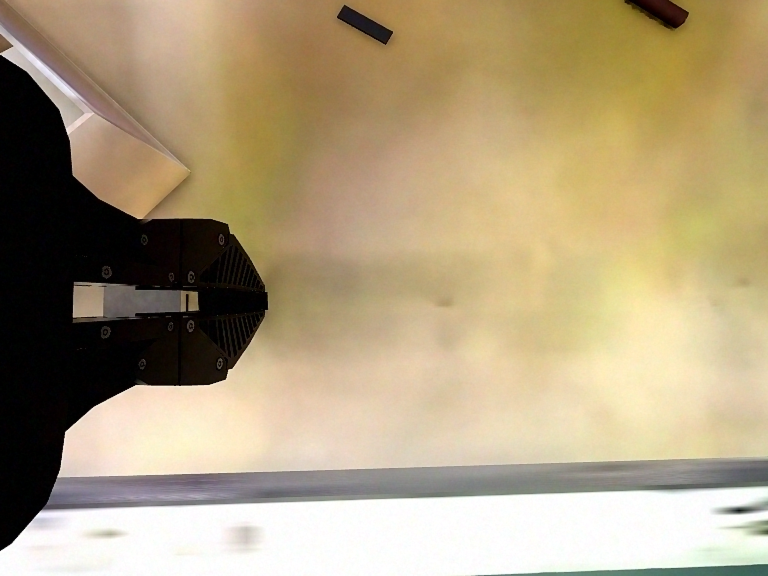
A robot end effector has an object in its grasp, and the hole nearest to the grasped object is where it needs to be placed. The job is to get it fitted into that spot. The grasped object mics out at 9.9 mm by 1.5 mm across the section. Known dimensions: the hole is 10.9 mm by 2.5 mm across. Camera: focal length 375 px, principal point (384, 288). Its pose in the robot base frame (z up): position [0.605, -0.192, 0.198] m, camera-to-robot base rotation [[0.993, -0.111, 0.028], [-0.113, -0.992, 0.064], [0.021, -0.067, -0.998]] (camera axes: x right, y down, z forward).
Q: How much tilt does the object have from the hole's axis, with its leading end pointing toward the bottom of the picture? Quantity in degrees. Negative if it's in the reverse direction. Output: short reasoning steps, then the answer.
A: Leading end at (198, 300)
30 mm back along its center line: (253, 300)
If it were straight, that would be at (253, 299)
The difference has a component of 1.2 px toward the bottom of the picture
At about 1.81 px/mm, that's 1.2 / 1.81 = 0.7 mm
Its tail end leans asin(0.7 / 30) = 1° that way, so its leading end points toward the top of the picture
Final answer: -1

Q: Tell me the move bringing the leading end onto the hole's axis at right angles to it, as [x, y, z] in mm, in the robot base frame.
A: [-0.2, -2.6, 2.3]

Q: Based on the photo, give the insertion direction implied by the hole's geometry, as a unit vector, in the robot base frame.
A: [-1.00, 0.09, 0.00]

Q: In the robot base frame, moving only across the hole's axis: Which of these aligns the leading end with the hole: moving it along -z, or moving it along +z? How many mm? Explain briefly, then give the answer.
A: Move toward the bottom of the picture ≈ 2.6 mm, along [-0.09, -1.00, -0.04]
Move to the far side ≈ -2.4 mm, along [0.00, 0.04, -1.00]
z: 2.6 × -0.04 + -2.4 × -1.0 = 2.3 mm
Final answer: 2.3 mm +z

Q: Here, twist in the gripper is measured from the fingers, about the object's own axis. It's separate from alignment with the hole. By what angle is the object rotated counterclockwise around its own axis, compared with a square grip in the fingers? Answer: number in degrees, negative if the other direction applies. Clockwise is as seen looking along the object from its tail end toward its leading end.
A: 9

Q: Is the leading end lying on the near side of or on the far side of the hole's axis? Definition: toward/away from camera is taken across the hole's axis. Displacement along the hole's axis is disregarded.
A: Far side

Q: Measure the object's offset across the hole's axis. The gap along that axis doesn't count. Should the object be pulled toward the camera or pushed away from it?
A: pulled

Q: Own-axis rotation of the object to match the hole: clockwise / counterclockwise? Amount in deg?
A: 11° clockwise

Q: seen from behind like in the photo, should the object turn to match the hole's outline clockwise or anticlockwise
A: clockwise

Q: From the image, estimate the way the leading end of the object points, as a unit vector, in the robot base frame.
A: [-0.99, 0.11, -0.01]

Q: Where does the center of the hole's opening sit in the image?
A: (187, 305)

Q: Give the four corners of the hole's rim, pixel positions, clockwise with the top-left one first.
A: (186, 295), (188, 295), (188, 315), (185, 315)

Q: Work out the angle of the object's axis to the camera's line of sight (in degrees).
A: 64

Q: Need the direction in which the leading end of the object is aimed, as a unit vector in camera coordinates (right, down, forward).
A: [-1.00, 0.00, -0.01]

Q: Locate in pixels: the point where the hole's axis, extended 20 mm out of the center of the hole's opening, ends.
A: (224, 305)

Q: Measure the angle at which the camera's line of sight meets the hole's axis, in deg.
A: 64

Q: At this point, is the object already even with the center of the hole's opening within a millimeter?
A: No

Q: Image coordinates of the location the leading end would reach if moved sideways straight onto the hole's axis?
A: (196, 305)

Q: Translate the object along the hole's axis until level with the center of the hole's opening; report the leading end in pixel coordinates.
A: (189, 301)
